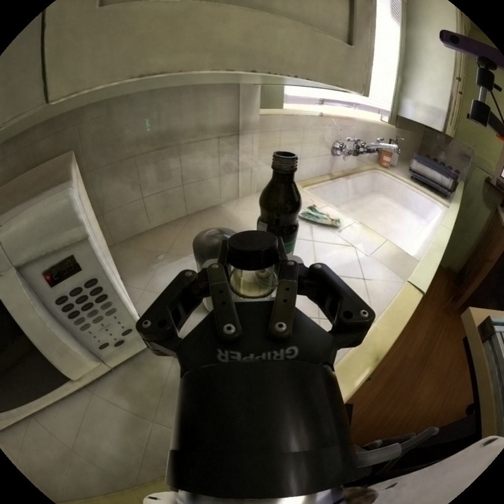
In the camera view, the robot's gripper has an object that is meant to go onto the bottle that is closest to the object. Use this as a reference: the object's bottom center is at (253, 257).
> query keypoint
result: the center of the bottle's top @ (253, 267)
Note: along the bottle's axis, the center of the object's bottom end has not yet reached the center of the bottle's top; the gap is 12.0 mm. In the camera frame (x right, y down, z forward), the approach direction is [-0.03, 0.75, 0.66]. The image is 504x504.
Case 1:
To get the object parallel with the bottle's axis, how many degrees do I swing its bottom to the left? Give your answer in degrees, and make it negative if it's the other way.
4

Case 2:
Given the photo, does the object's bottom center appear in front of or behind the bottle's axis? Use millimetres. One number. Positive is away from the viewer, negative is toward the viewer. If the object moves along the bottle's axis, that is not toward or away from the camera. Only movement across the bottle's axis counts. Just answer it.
0.1

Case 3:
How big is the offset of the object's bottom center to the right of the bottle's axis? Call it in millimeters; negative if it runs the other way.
-0.6

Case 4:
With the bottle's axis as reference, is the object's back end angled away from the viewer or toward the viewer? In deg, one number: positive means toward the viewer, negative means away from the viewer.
-13

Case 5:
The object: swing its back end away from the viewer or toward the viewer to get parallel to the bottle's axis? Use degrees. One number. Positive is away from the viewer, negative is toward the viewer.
-13

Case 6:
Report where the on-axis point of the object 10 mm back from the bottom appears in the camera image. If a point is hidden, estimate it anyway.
(252, 246)

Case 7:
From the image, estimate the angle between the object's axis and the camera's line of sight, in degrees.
61

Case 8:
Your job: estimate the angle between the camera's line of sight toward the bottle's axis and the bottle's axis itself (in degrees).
45

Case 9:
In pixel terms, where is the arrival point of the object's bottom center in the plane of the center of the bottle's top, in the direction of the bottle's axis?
(252, 267)

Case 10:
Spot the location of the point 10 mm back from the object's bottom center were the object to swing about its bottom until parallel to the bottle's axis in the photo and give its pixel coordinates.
(253, 247)
